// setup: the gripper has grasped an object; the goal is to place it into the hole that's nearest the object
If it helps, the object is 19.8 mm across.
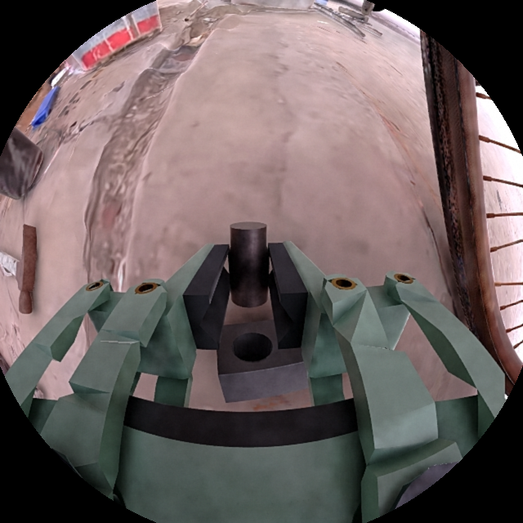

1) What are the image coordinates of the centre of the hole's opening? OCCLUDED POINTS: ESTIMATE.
[252, 346]
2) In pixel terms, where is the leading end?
[249, 296]
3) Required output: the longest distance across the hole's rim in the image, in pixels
41 px
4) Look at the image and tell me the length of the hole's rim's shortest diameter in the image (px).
29 px
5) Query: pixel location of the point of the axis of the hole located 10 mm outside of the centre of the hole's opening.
[251, 333]
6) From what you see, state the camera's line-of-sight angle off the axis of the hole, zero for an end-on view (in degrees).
44°
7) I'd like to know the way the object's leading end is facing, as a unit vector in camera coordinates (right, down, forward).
[-0.01, 0.92, 0.38]
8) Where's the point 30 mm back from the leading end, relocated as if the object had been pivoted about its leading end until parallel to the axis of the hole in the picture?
[248, 241]
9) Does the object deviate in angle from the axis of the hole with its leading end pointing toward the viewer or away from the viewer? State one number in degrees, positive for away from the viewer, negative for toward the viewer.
1
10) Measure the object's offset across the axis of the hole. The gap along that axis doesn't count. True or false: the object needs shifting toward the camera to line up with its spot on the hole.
True
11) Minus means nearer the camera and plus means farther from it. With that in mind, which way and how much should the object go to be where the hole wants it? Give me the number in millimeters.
-10 mm
